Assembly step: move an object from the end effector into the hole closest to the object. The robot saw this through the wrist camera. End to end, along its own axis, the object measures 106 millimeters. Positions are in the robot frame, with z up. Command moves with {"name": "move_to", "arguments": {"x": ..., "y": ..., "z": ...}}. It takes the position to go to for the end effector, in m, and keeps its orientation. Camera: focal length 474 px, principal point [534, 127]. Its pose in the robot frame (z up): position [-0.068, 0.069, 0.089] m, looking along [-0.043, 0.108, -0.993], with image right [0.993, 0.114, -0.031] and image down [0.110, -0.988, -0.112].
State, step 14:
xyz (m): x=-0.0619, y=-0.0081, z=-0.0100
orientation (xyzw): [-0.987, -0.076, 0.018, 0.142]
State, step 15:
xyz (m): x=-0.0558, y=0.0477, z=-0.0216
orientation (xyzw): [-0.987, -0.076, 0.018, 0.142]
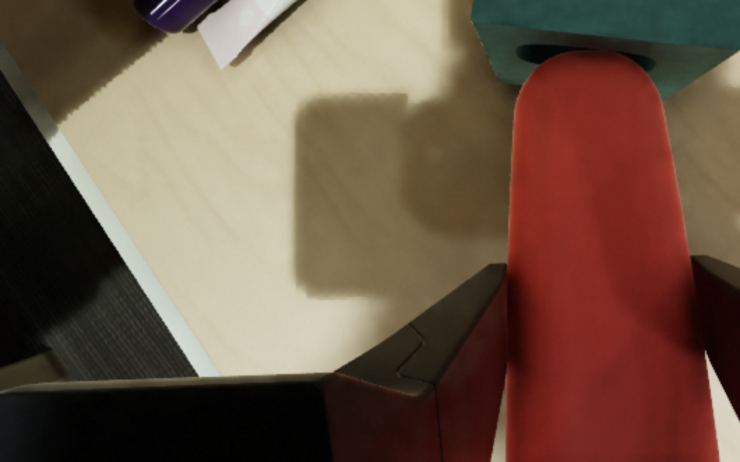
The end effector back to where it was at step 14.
{"name": "move_to", "arguments": {"x": -0.0619, "y": -0.0081, "z": -0.0100}}
